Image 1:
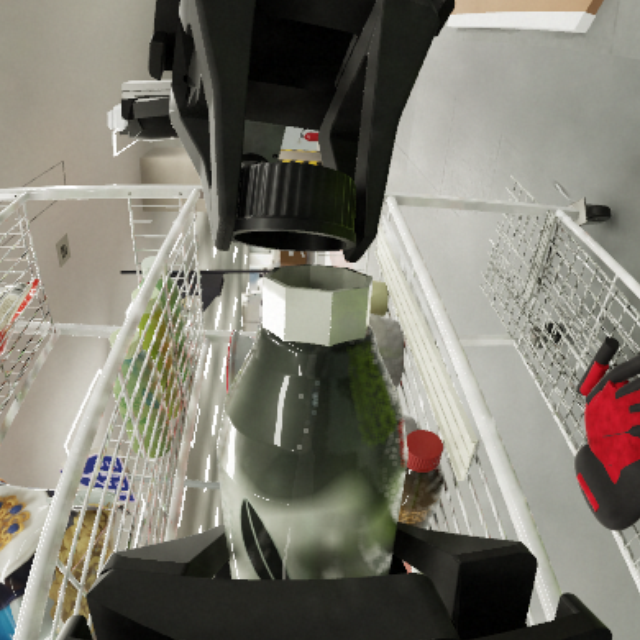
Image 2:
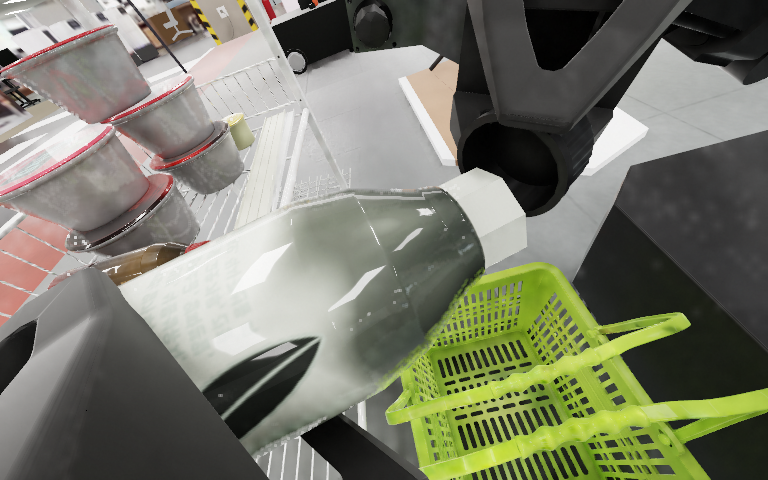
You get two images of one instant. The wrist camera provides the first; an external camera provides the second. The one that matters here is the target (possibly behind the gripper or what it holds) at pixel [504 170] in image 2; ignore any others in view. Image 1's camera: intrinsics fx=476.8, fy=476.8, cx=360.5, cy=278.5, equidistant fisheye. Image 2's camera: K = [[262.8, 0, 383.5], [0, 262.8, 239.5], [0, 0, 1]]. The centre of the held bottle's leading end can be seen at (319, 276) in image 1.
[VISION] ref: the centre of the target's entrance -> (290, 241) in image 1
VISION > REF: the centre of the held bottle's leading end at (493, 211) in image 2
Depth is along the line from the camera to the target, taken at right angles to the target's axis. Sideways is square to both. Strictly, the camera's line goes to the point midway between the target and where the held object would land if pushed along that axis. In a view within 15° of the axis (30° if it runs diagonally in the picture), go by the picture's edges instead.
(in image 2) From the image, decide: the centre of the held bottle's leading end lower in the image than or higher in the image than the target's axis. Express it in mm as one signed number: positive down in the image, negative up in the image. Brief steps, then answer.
Leading end at (493, 211), target at (504, 170)
Gap along the axis ≈ 8.5 mm
Pushed straight in, it lands at (511, 194)
Its miss has a component of 21.8 px down in the image
Scale that way ≈ 3.54 px/mm
Offset = 21.8 / 3.54 = 6.2 mm
Answer: 6.2
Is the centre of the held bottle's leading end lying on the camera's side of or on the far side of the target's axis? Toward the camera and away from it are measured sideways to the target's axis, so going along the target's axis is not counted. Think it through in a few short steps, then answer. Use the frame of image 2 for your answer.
Image 2: leading end at (493, 211), target at (504, 170)
Image 1: leading end at (319, 276), target at (290, 241)
Let g be the gap along the axis, d the offset away from image 2's camera, and s the offset downward in image 2
s ≈ 6.1 mm
In image 2 it looks 9.4 mm out along the axis: 0.71 g + 0.7 d - 0.04 s = 9.4
In image 1 it looks 8.0 mm out along the axis: 0.99 g + 0.08 d - 0.14 s = 8.0
Solving: g = 8.5 mm, d = 5.1 mm
Answer: far side
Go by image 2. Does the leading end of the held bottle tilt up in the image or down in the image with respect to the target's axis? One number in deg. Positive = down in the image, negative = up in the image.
17
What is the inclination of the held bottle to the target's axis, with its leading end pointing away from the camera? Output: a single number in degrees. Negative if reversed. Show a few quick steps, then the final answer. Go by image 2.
If it were straight, the held bottle would be seen about 52° from end-on
It's seen about 64° from end-on
Its tail end leans 64 - 52 = 12° away from the camera, so its leading end points towards the camera
Answer: -12
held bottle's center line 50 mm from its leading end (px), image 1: (312, 449)
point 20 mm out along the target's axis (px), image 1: (286, 322)
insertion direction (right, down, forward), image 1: [0.04, -1.00, 0.09]
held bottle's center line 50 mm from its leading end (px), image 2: (335, 292)
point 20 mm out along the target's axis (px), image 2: (459, 213)
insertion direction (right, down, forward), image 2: [0.72, -0.63, 0.30]
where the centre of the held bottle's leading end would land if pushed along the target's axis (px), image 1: (321, 241)
